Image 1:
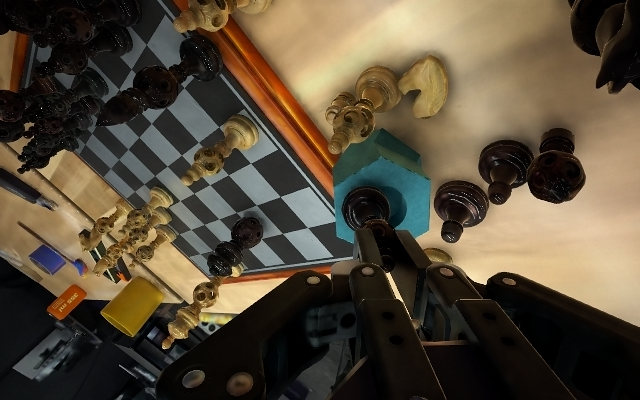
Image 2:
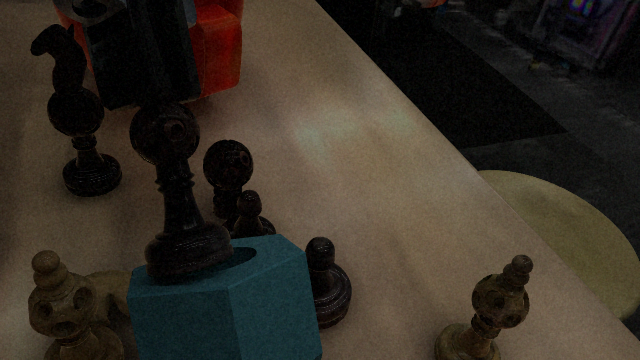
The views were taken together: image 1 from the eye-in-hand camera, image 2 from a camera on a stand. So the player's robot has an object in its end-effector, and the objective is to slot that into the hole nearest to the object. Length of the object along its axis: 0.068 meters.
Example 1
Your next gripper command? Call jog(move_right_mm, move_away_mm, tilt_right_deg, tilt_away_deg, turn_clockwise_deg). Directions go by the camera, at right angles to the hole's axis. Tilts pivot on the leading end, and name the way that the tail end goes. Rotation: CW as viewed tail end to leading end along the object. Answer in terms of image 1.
jog(9.5, 5.7, -2, 1, 0)
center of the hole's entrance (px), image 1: (382, 209)
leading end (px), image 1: (364, 207)
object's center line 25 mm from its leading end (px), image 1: (370, 225)
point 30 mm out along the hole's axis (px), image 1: (390, 232)
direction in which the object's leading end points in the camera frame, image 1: [-0.01, -0.36, 0.93]
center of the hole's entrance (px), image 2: (215, 260)
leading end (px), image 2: (191, 263)
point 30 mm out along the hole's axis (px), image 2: (198, 176)
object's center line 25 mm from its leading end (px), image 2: (176, 189)
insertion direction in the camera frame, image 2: [0.16, 0.98, 0.13]
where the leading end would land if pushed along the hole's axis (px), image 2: (193, 271)
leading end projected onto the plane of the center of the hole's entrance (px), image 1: (364, 205)

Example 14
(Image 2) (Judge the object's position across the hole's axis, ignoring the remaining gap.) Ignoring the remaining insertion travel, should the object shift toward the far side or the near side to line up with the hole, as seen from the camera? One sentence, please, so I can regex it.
It should shift toward the far side.

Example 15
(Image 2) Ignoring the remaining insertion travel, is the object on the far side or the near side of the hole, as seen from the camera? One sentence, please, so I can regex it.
It is on the near side.
